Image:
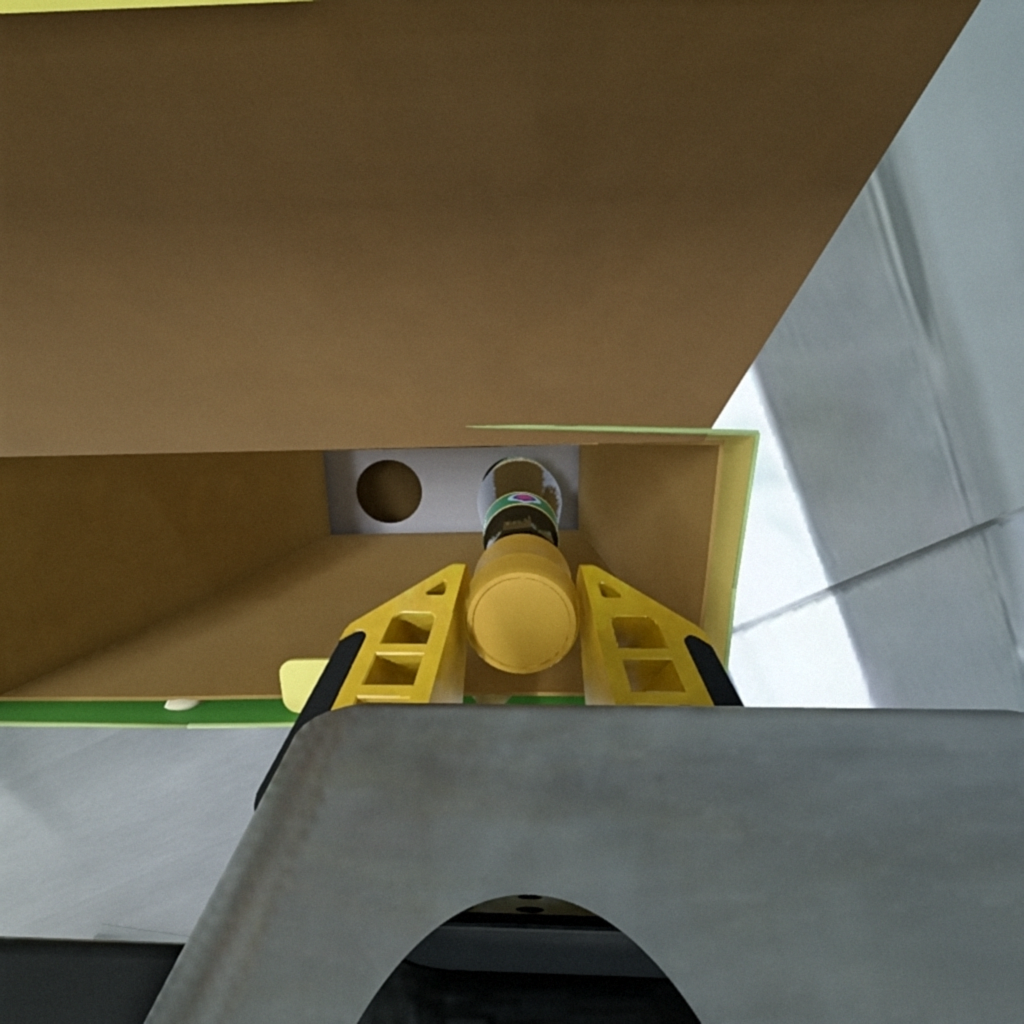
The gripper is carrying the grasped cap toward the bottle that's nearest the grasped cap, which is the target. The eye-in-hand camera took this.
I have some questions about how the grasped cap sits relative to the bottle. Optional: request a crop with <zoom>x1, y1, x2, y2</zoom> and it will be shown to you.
<zoom>440, 480, 580, 620</zoom>
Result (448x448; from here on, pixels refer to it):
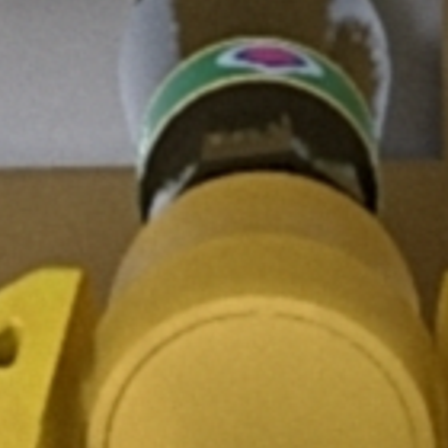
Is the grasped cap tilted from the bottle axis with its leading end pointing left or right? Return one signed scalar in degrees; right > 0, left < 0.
+1.2
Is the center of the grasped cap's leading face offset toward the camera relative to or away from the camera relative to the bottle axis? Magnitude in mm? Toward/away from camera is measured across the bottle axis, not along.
away, 3.1 mm
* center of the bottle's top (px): (261, 262)
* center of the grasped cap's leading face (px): (263, 318)
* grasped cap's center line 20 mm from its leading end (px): (261, 393)
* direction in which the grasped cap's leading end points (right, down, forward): [0.03, -0.19, 0.98]
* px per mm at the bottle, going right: 8.4
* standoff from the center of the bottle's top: 10.9 mm
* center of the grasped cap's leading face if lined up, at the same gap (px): (262, 292)
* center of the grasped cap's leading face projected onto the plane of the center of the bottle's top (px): (262, 287)
